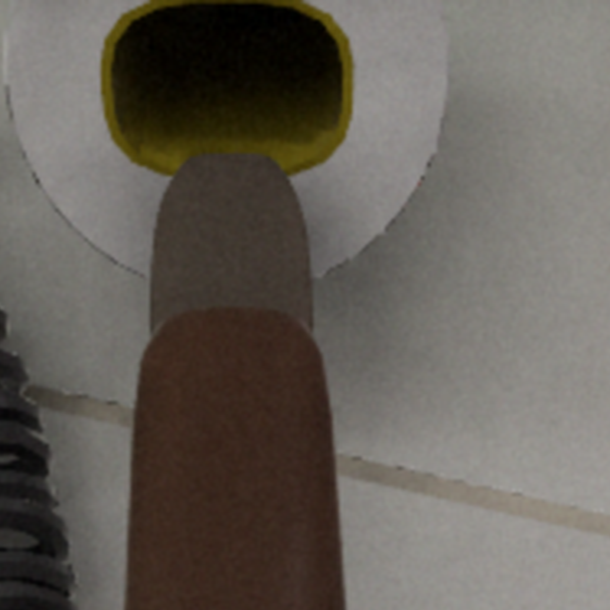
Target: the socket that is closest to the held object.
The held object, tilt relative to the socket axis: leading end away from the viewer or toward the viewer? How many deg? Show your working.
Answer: If it were straight, the held object would be seen about 23° from end-on
It's seen about 42° from end-on
Its tail end leans 42 - 23 = 19° away from the viewer, so its leading end points toward the viewer
Final answer: Toward, 19°

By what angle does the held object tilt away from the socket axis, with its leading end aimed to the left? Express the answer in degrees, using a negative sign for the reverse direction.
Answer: 2

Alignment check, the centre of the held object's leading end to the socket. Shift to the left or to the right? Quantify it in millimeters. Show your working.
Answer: Leading end at (229, 156), socket at (227, 90)
Gap along the axis ≈ 5.7 mm
Pushed straight in, it lands at (230, 132)
Its miss has a component of 4.6 px to the right
Scale that way ≈ 10.1 px/mm
Offset = 4.6 / 10.1 = 0.5 mm
Final answer: Left, 0.5 mm

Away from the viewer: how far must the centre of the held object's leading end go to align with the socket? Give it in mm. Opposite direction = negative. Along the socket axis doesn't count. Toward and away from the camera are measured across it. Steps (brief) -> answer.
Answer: Leading end at (229, 156), socket at (227, 90)
Gap along the axis ≈ 5.7 mm
Pushed straight in, it lands at (230, 132)
Its miss has a component of 41.7 px away from the viewer
Scale that way ≈ 10.26 px/mm
Offset = 41.7 / 10.26 = 4.1 mm
Final answer: -4.1

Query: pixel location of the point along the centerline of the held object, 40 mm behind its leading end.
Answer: (233, 493)

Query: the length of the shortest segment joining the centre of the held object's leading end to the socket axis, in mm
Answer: 4.1 mm

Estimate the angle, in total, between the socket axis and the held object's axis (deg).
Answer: 19°
